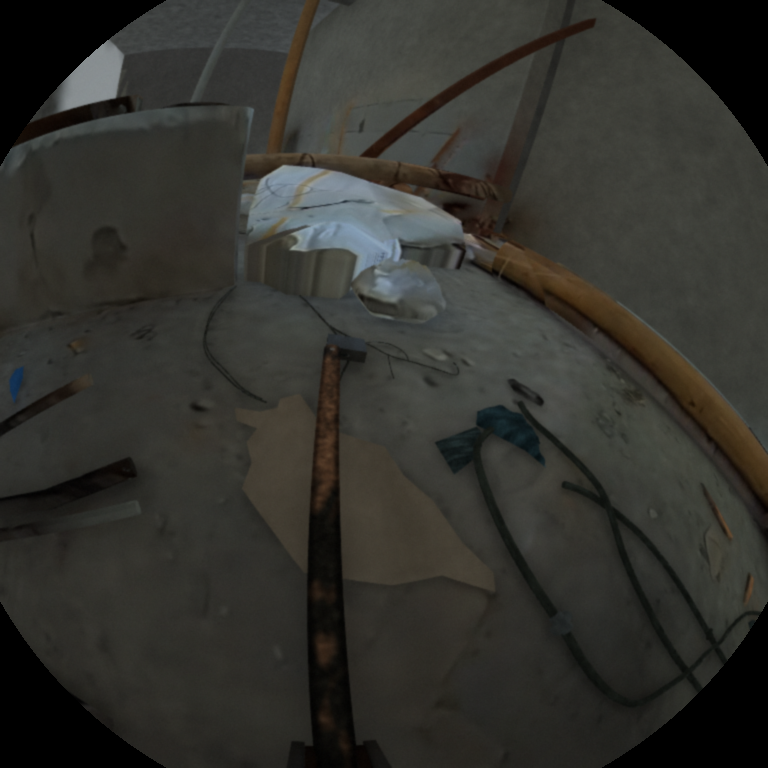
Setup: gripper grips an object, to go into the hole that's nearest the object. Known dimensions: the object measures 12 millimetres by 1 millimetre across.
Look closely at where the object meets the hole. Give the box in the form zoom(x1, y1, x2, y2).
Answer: zoom(290, 310, 390, 410)
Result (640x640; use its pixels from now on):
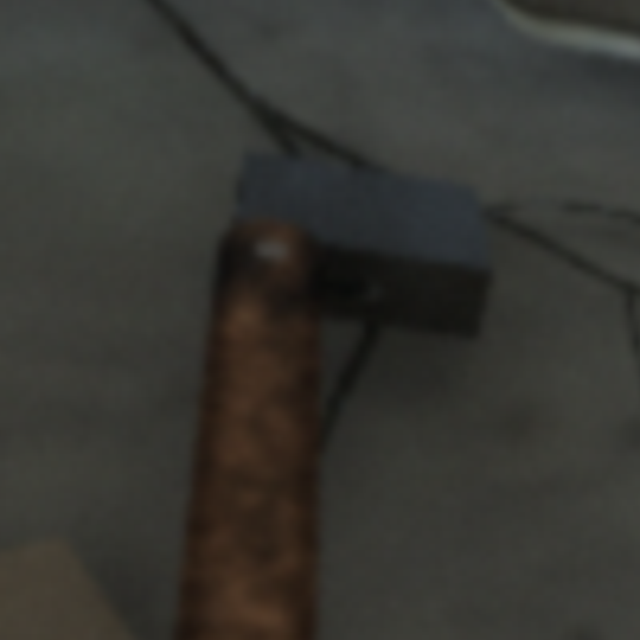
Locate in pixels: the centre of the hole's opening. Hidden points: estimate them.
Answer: [317, 284]
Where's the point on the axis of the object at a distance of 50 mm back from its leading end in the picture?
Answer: [255, 471]
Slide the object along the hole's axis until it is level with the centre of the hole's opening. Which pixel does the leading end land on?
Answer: [273, 217]
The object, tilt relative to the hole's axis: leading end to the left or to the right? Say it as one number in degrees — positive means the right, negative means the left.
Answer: 1
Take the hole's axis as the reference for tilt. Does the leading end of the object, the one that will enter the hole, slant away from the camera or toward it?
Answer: toward
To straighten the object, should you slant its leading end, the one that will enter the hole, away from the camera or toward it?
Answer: away
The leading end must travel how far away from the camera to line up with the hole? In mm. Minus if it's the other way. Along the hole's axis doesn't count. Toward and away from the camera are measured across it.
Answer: 8.4
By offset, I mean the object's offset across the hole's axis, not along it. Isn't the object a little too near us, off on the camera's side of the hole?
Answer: Yes
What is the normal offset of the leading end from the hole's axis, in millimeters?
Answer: 9.9 mm
